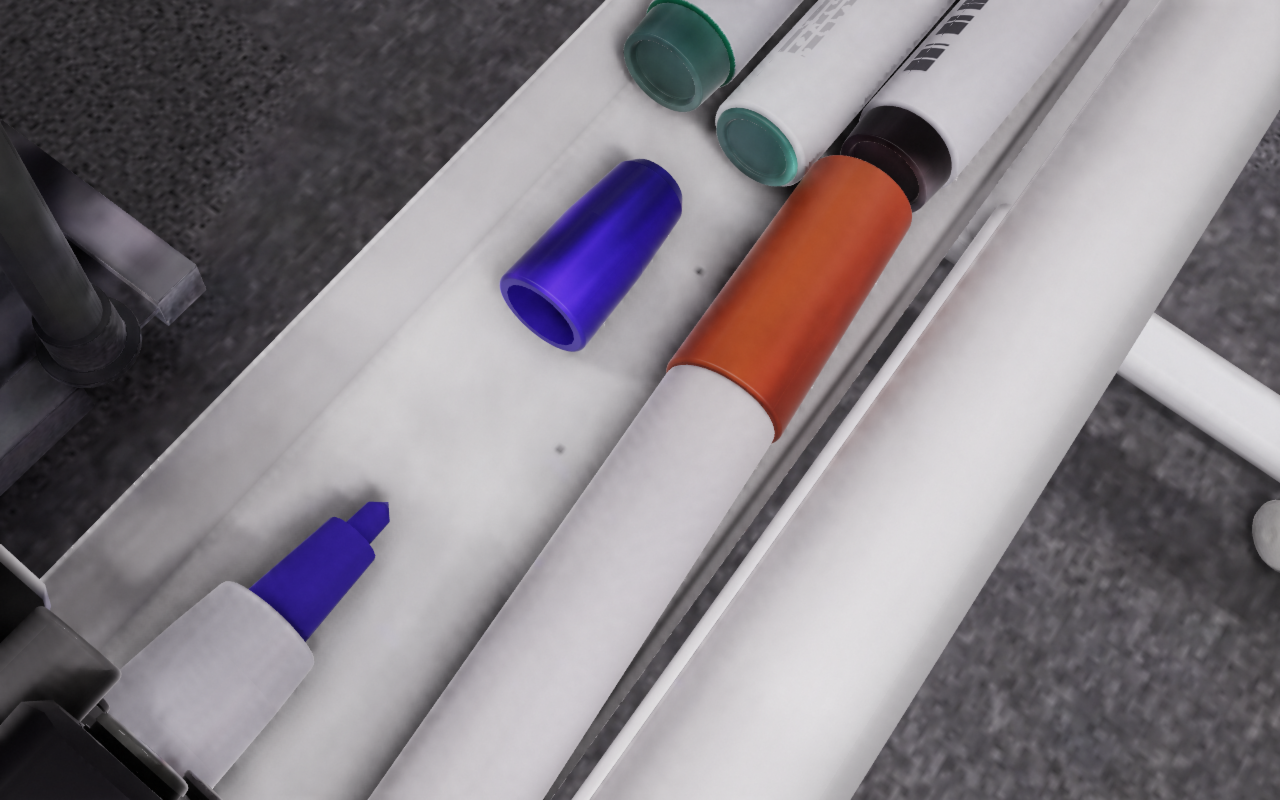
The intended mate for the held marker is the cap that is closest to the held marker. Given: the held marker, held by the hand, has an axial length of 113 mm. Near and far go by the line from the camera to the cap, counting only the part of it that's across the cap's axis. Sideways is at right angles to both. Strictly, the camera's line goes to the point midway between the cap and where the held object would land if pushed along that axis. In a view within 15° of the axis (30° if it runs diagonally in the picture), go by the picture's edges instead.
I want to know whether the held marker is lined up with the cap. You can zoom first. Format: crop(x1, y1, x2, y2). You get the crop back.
crop(150, 180, 770, 800)
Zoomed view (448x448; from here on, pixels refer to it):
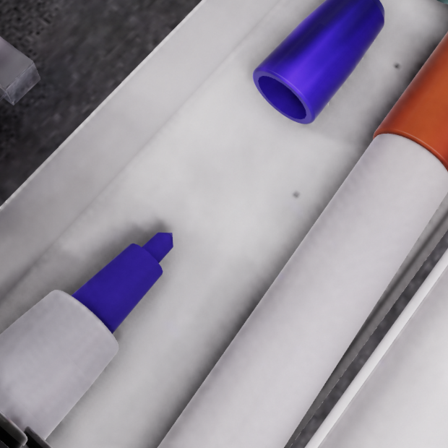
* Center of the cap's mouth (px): [282, 97]
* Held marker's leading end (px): [172, 232]
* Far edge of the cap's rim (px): [275, 106]
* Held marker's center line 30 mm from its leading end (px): [53, 354]
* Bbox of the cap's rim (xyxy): [258, 75, 306, 119]
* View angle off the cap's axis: 68°
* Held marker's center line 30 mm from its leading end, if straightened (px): [59, 362]
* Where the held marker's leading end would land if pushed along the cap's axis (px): [281, 107]
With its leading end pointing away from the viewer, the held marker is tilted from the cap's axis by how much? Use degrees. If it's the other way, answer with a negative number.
8
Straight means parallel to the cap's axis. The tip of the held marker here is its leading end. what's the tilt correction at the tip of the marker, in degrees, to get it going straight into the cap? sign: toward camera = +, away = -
+8°
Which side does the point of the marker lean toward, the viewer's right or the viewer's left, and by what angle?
The viewer's right, 3°
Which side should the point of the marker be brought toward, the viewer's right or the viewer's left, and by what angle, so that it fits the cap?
The viewer's left, 3°
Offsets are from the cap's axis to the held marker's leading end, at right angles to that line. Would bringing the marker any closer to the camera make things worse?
No
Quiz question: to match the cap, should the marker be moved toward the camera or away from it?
Toward it
